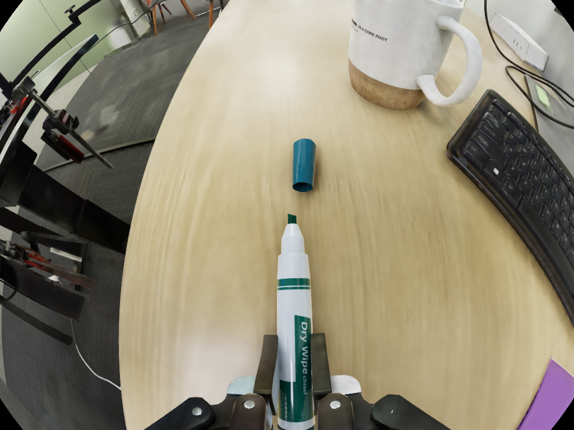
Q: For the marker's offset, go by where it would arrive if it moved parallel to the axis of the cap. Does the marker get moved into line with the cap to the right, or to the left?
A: right
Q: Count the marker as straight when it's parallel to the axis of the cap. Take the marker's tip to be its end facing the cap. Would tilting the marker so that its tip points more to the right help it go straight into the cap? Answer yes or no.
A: yes
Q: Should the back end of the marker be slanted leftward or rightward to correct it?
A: It should be slanted leftward.
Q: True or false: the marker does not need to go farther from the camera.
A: False
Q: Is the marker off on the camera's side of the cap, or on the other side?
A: the camera's side
